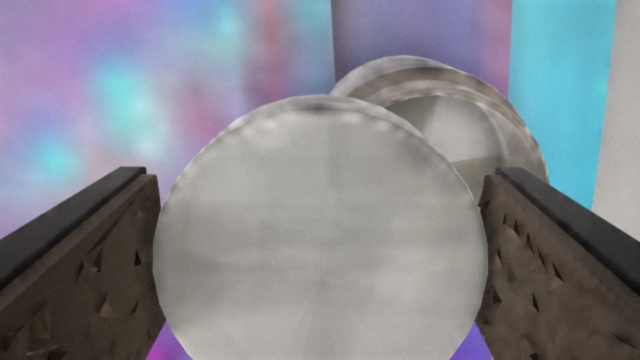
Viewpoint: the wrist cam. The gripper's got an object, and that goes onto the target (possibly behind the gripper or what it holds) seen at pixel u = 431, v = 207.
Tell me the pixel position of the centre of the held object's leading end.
[320, 235]
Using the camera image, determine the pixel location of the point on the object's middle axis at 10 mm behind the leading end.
[320, 261]
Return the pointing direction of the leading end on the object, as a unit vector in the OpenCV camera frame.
[0.01, -0.29, 0.96]
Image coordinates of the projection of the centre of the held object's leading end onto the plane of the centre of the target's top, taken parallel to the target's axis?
[321, 215]
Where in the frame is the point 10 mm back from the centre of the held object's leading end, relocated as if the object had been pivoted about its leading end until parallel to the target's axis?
[318, 262]
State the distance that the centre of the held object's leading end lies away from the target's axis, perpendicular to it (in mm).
21.0 mm
